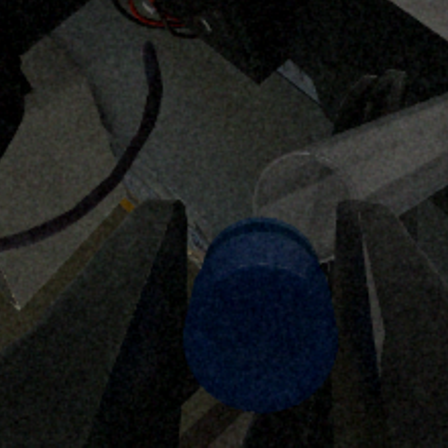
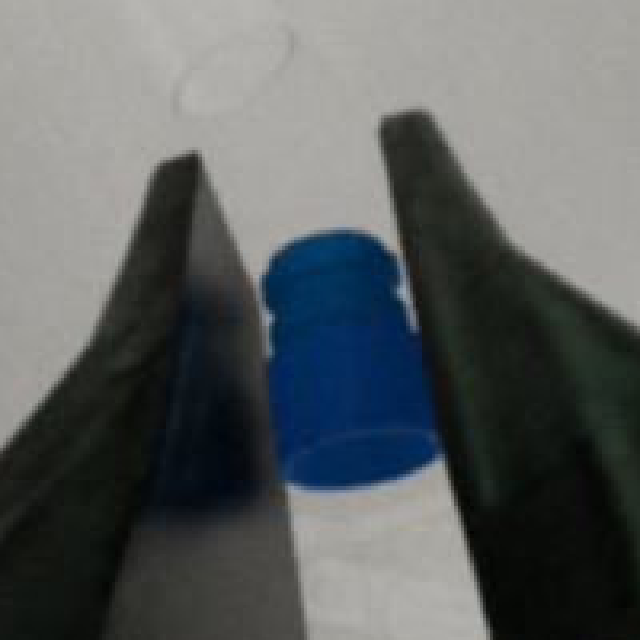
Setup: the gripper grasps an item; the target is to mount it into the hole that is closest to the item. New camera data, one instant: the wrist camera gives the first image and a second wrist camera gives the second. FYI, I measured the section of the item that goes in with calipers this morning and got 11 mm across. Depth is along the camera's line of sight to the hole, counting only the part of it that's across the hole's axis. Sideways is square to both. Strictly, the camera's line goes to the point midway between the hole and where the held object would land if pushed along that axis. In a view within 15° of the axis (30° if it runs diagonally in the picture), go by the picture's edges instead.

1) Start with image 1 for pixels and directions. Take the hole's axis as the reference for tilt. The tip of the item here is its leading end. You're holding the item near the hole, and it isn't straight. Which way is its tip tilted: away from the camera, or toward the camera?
away
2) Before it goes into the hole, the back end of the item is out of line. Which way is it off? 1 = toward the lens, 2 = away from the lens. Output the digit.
1
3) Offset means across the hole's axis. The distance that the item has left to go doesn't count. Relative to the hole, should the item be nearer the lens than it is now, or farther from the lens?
Farther
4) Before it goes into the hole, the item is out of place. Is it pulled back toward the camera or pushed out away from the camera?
Pulled back
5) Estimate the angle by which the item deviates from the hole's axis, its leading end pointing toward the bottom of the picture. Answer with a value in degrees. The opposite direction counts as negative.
-18
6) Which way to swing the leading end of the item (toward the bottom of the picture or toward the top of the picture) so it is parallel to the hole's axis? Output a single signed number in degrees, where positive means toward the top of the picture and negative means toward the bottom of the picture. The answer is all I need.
-18
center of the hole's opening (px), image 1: (305, 207)
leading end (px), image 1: (261, 267)
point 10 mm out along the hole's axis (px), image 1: (271, 224)
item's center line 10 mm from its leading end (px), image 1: (260, 309)
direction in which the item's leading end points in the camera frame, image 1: [0.02, -0.16, 0.99]
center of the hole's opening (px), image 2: (236, 73)
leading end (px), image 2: (326, 258)
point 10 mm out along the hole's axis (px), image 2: (298, 163)
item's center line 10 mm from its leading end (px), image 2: (347, 375)
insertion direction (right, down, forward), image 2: [-0.53, -0.75, 0.40]
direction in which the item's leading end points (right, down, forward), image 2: [-0.16, -0.84, 0.51]
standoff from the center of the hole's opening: 19 mm
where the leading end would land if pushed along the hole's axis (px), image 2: (206, 79)
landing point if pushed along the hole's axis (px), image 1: (326, 230)
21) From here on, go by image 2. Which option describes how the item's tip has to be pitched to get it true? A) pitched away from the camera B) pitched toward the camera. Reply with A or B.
B
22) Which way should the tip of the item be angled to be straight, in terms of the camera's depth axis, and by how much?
Toward the camera, 8°
